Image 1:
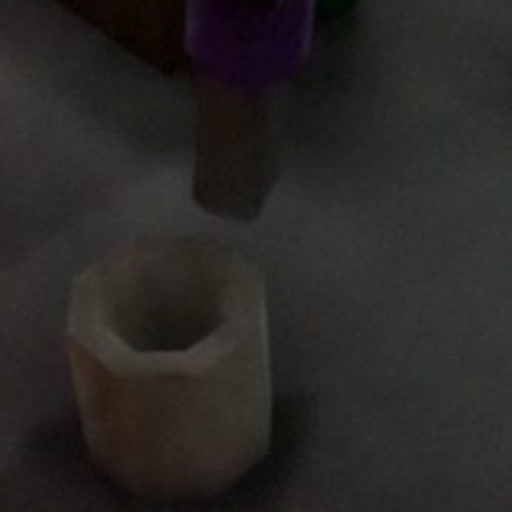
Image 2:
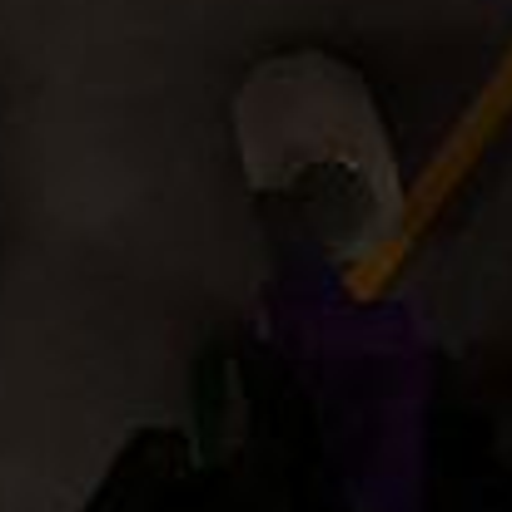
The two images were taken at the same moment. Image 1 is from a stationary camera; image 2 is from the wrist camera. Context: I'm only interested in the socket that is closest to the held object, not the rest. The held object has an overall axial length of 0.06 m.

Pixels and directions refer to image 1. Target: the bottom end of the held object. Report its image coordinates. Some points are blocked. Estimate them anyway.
(234, 202)
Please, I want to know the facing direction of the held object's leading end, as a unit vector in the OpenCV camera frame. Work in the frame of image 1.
[-0.20, 0.70, 0.68]
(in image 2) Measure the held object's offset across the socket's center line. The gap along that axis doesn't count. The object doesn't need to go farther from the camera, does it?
Yes, it does.
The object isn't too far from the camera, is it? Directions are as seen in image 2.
No, it isn't.
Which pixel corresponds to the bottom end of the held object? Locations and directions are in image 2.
(272, 205)
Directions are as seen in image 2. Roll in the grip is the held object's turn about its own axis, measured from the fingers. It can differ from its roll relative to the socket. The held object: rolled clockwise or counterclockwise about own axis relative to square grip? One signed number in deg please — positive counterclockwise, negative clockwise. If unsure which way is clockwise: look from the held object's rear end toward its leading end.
+2
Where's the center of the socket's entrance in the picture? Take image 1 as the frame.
(166, 300)
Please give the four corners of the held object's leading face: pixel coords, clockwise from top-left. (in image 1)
(217, 175), (271, 191), (253, 230), (197, 214)
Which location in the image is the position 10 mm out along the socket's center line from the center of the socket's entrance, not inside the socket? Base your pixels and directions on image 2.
(342, 246)
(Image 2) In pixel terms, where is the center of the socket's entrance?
(329, 202)
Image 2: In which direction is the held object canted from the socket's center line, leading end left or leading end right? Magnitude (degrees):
Left, 3 degrees
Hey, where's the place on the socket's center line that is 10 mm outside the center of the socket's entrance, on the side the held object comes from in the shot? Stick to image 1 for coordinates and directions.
(158, 241)
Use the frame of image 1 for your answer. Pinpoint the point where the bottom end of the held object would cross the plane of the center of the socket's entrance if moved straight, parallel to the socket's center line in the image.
(238, 249)
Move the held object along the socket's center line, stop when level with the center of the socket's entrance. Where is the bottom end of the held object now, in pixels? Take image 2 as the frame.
(264, 172)
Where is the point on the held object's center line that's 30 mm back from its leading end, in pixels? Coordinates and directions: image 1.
(251, 8)
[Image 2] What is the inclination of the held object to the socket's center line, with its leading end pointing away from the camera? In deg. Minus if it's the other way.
+7
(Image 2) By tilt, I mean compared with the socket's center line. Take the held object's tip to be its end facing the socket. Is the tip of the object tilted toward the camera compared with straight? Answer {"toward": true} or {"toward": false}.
{"toward": false}
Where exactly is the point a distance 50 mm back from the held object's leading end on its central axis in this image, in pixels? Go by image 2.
(348, 440)
